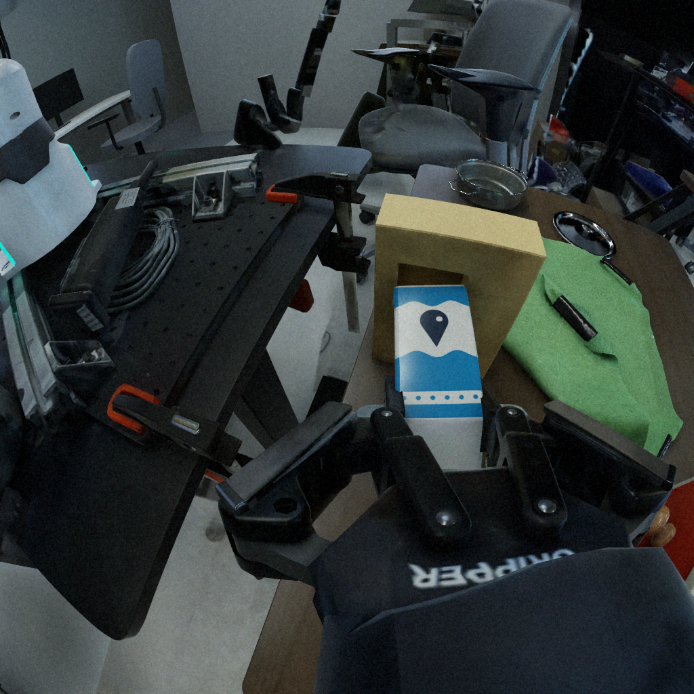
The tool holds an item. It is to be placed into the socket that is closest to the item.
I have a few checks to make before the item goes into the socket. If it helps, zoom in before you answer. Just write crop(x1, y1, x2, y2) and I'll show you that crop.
crop(310, 180, 610, 480)
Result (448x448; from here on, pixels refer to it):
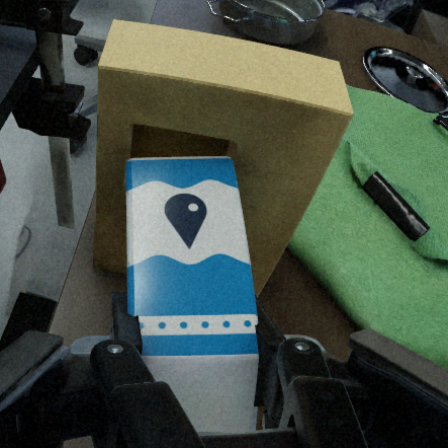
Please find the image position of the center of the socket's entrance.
(176, 170)
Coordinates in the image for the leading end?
(177, 188)
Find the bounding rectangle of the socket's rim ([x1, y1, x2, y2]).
[122, 122, 239, 212]
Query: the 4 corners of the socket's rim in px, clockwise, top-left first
(128, 122), (239, 142), (216, 212), (122, 195)
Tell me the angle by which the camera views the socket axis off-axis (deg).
46°
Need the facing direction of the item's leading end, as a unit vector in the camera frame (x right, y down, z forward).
[0.08, -0.84, 0.54]
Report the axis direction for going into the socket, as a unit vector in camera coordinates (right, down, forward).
[0.24, -0.81, 0.54]
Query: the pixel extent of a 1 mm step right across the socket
2.6
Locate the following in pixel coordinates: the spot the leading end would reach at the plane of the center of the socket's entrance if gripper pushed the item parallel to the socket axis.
(178, 181)
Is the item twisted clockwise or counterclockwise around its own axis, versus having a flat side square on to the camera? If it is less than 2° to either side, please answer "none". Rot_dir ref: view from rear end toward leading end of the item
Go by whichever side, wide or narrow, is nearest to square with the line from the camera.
clockwise
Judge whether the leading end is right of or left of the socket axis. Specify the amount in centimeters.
right, 0.13 cm
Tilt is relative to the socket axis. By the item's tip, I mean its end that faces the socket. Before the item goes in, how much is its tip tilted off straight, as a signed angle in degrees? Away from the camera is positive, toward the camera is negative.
-2°
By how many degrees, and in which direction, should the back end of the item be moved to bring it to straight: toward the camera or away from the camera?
2°, toward the camera
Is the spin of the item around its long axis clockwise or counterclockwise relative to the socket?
counterclockwise
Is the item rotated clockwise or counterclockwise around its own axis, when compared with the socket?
counterclockwise
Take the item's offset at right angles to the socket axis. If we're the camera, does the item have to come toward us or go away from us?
toward us
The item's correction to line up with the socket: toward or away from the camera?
Toward
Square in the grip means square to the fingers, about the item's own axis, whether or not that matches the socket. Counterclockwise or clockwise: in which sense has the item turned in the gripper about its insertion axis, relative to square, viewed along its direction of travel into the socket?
Counterclockwise
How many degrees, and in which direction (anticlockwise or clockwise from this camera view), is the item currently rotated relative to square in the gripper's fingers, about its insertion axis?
6°, anticlockwise
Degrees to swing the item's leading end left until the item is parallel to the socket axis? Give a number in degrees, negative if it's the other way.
-10
